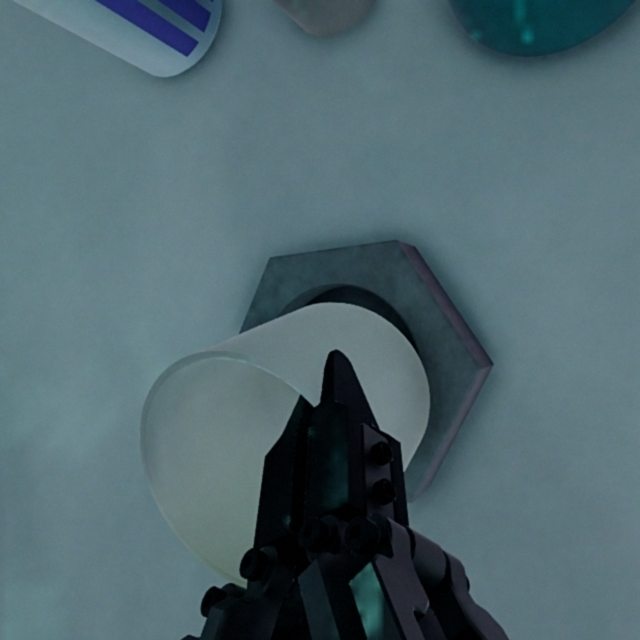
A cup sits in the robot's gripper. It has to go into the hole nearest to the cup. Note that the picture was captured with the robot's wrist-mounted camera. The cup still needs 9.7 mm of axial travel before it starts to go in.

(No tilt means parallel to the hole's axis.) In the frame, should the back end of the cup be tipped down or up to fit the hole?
up
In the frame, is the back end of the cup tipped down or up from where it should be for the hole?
down
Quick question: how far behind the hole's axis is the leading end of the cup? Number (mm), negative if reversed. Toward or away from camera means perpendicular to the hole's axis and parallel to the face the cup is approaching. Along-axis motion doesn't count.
-7.2
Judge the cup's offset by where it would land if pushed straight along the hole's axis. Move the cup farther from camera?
Yes
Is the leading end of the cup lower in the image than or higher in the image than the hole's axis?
Lower
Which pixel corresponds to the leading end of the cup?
(343, 387)
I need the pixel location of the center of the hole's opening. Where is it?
(335, 372)
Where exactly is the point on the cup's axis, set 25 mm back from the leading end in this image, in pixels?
(317, 411)
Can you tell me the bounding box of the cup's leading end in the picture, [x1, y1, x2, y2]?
[269, 301, 430, 467]
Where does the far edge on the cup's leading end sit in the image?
(274, 402)
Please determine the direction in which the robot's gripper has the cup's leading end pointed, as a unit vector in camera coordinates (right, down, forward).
[0.44, -0.25, 0.86]
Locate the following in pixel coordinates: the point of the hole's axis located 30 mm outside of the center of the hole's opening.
(301, 378)
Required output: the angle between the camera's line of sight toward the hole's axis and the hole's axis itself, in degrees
27.1°
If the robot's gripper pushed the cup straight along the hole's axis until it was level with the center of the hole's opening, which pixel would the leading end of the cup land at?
(353, 385)
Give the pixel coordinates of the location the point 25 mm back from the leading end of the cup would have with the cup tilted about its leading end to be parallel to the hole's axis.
(315, 395)
